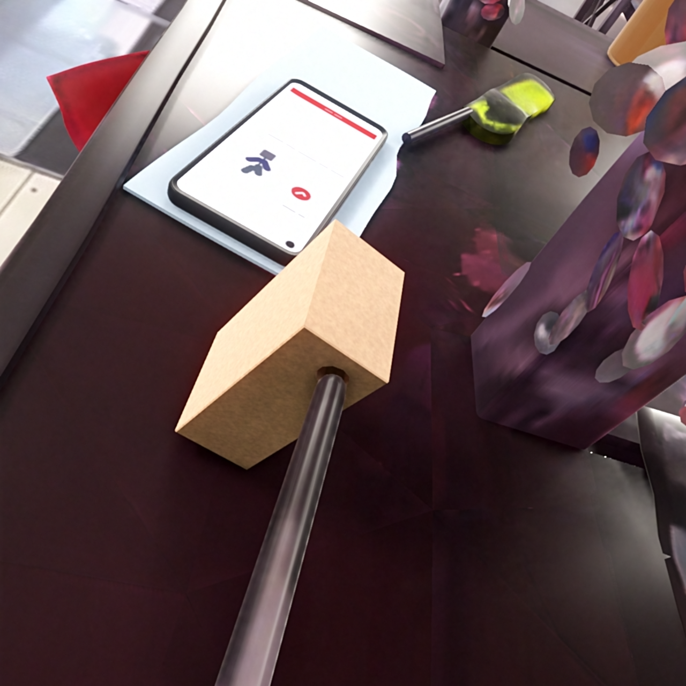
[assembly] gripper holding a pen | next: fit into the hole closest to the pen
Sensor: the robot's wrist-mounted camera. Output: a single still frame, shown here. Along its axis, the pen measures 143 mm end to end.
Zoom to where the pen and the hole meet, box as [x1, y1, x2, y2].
[270, 340, 440, 510]
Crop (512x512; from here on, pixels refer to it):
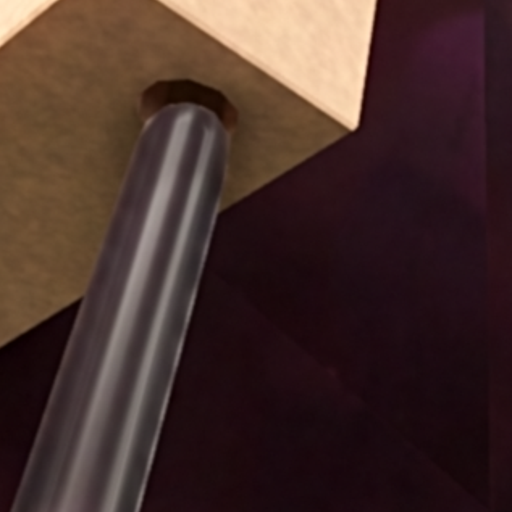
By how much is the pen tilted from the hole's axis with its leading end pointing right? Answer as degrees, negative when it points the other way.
2
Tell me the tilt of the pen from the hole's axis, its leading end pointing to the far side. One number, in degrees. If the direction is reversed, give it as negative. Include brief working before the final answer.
Leading end at [189, 132]
30 mm back along its center line: [120, 361]
If it were straight, that would be at [125, 410]
The difference has a component of 39.5 px to the near side
At about 6.27 px/mm, that's 39.5 / 6.27 = 6.3 mm
Its back end leans asin(6.3 / 30) = 12° that way, so its leading end points to the far side
Answer: 12
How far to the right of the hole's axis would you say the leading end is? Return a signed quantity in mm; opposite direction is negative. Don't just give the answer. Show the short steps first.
Leading end at [189, 132], hole at [187, 113]
Gap along the axis ≈ 2.1 mm
Pushed straight in, it lands at [193, 114]
Its miss has a component of 6.3 px right
Scale that way ≈ 10.55 px/mm
Offset = 6.3 / 10.55 = 0.6 mm
Answer: 0.6
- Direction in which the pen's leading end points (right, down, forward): [0.17, -0.56, 0.81]
